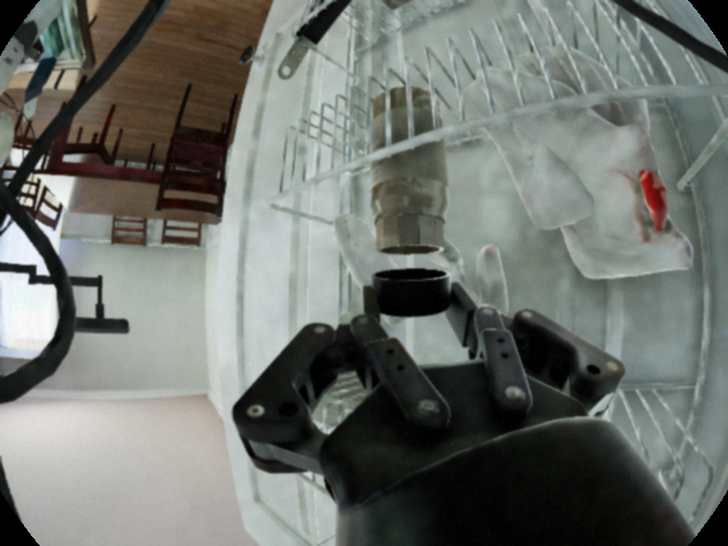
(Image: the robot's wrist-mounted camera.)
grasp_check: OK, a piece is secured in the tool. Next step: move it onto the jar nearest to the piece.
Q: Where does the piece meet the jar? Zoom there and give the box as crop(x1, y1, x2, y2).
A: crop(380, 220, 500, 340)
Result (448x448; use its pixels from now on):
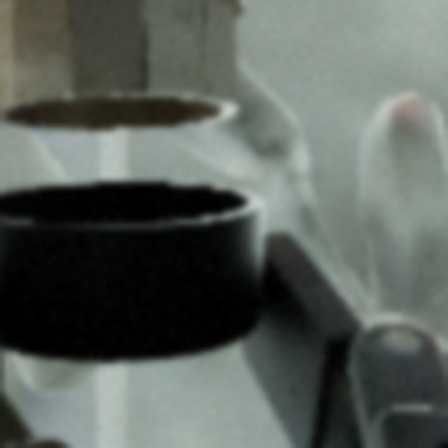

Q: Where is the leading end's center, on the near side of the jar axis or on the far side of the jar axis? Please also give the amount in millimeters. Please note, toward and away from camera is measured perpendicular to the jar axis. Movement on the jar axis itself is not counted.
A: Hard to tell from this view: probably between 14.0 mm to the near side and 6.0 mm to the far side. I'd look again from closer, or from another side.

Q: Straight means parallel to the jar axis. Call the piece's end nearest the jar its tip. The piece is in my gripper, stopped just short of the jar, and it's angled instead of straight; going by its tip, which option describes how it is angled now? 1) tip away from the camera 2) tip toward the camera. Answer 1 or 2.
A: 2

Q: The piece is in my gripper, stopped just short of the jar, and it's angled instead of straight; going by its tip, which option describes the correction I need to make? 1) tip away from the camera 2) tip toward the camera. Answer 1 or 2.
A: 1
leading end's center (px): (115, 201)
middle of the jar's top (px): (113, 115)
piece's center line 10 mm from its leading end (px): (116, 266)
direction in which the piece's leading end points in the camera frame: [-0.04, -0.99, -0.15]
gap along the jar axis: 13.4 mm
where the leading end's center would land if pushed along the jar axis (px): (114, 113)
